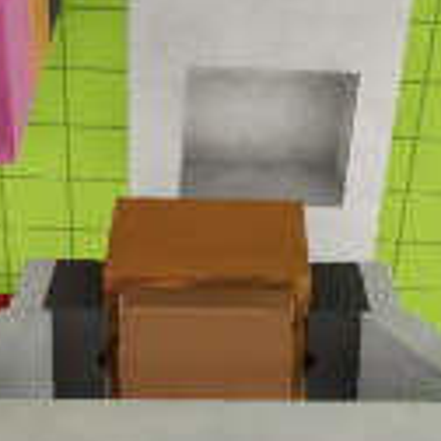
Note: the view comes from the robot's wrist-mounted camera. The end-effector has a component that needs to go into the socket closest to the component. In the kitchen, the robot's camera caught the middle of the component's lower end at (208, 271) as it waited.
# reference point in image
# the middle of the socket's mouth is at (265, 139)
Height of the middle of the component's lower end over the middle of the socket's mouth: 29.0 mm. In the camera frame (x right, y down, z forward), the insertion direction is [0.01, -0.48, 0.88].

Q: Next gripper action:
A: Tilt the component's back end 5° further from the camera, pivoting on its leading end. Shift the component 11 mm to the right and 6 mm nearer to the camera. Then guide it straight in.

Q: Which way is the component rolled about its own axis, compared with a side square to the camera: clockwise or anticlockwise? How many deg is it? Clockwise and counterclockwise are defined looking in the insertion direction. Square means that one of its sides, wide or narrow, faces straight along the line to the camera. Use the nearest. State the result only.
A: anticlockwise, 1°
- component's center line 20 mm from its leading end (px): (205, 358)
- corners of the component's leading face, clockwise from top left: (115, 195), (303, 199), (294, 342), (119, 338)
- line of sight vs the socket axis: 38°
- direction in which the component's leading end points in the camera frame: [0.01, -0.41, 0.91]
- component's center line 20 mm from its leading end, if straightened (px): (205, 366)
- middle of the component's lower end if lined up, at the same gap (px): (270, 245)
